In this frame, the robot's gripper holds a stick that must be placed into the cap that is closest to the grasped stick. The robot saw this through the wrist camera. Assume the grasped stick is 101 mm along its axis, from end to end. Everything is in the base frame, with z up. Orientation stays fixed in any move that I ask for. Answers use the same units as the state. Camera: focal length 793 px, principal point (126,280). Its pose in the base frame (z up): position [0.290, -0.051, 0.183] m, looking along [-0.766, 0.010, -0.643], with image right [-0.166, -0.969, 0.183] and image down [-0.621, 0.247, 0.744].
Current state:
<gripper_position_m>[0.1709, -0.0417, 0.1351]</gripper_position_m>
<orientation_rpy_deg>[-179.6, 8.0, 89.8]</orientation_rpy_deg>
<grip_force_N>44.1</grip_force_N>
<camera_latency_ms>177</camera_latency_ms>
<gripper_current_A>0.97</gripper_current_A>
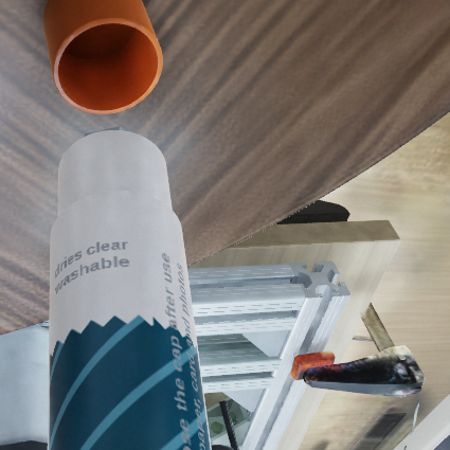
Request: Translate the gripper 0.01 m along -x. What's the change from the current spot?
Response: [-0.0100, 0.0000, 0.0000]
